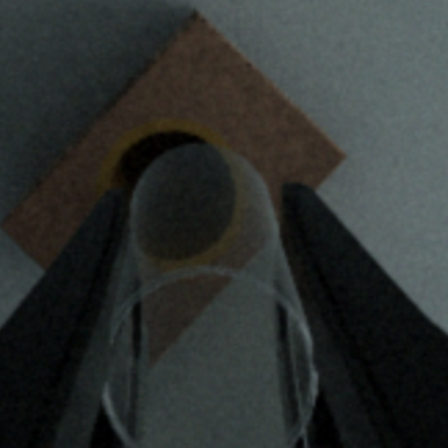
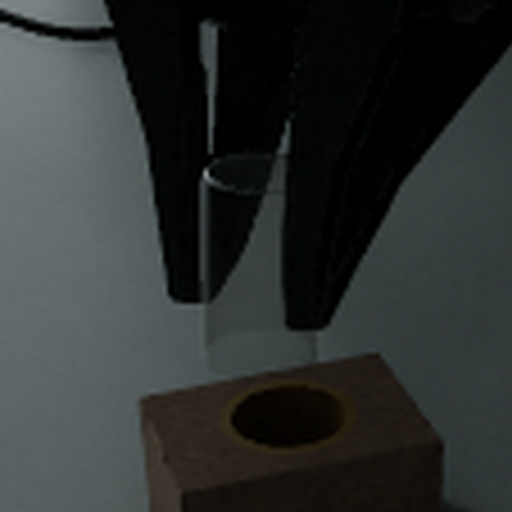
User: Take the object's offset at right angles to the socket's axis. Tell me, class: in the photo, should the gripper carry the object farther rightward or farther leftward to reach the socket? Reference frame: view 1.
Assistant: It should carry it farther leftward.
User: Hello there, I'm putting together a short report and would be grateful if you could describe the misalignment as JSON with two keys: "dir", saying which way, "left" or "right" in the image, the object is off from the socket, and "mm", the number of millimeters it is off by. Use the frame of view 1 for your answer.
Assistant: {"dir": "right", "mm": 5.2}
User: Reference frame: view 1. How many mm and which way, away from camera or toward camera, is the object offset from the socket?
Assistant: 1.9 mm toward the camera.
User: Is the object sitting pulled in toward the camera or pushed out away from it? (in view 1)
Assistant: Pulled in toward the camera, 1.9 mm.
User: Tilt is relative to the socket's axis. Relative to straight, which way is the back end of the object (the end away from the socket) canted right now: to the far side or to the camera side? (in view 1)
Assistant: Far side
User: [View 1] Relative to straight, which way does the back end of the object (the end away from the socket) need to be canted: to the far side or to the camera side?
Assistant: Camera side
